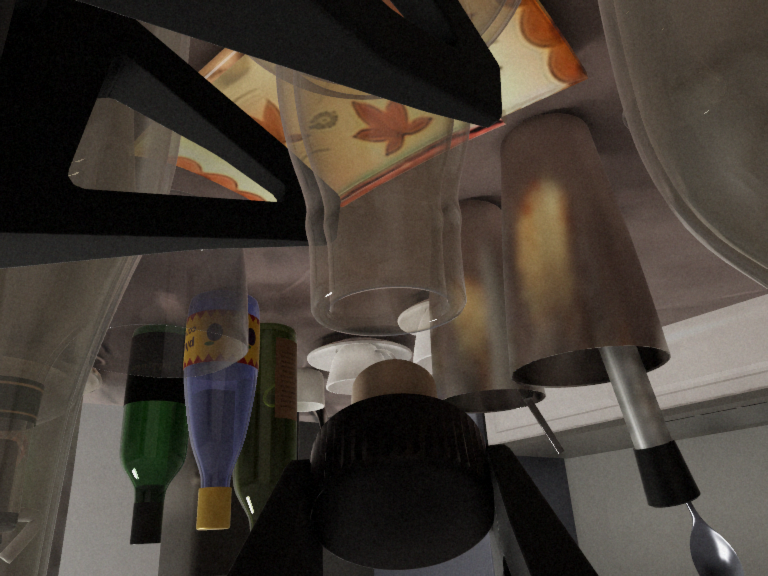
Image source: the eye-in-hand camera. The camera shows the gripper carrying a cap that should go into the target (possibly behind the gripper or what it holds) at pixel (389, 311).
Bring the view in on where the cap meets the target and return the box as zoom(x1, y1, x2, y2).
zoom(150, 186, 540, 576)
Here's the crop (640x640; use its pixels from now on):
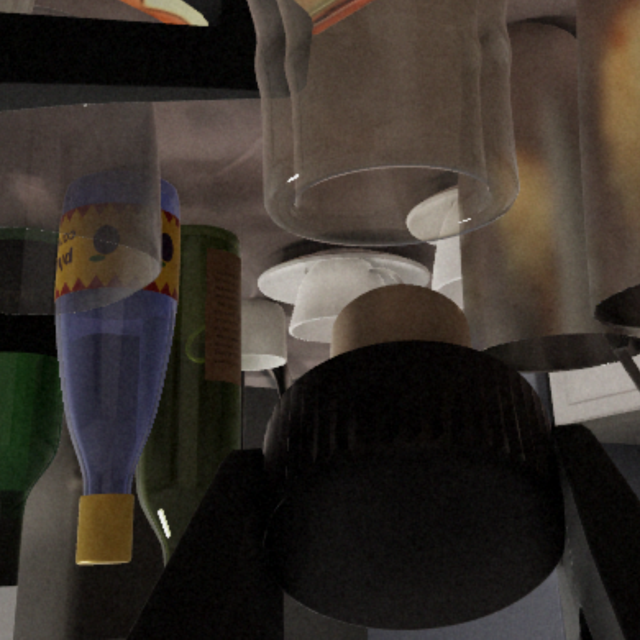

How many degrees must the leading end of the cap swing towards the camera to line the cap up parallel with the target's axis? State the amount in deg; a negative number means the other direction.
31.6

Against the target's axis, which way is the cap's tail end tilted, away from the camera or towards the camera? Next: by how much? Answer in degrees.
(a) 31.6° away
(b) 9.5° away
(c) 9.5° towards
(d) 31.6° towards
d
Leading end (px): (399, 330)
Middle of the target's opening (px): (392, 206)
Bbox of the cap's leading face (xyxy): [330, 279, 468, 378]
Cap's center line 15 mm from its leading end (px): (407, 438)
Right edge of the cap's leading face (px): (468, 326)
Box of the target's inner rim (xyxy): [294, 167, 489, 238]
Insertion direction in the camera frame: [-0.06, -0.92, 0.39]
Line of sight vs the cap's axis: 44.7°
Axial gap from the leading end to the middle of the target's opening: 15 mm
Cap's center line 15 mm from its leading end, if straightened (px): (408, 470)
